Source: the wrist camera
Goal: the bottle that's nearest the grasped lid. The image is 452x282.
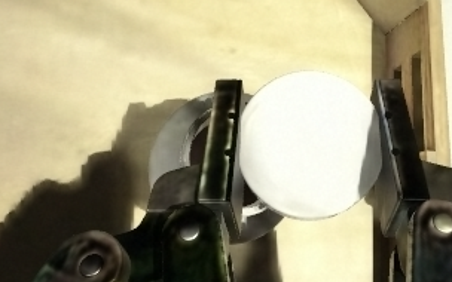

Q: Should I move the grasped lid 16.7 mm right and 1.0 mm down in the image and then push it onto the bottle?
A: No. That move goes the wrong way. Swing the grasped lid's rear end 16° right and 2° down in the image, pivoting on its leading end. Move the grasped lid 16.7 mm left and 1.0 mm down in the image. Then guide it straight on.
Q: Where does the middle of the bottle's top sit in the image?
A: (242, 155)
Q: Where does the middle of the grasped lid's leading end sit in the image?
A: (308, 148)
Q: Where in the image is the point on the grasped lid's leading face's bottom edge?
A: (309, 221)
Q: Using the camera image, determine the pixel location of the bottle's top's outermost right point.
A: (297, 157)
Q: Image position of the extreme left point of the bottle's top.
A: (183, 153)
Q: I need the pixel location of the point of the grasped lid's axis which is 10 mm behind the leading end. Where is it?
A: (310, 140)
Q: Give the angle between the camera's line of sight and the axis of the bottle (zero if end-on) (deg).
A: 12°
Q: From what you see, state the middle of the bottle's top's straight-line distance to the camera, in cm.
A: 12.9 cm
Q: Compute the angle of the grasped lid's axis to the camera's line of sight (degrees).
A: 11°
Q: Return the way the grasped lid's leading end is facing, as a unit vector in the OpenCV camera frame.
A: [-0.02, 0.32, 0.95]
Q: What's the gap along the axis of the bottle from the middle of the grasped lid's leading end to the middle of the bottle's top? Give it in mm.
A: Hard to tell from nearly end-on: probably 10 to 24 mm. A side view would settle it.
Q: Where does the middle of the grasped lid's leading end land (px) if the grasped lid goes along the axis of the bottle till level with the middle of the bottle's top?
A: (294, 154)
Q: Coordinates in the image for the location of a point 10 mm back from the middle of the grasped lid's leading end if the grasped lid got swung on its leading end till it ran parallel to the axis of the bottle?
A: (320, 142)
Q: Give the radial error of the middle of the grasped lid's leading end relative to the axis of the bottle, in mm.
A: 16.8 mm
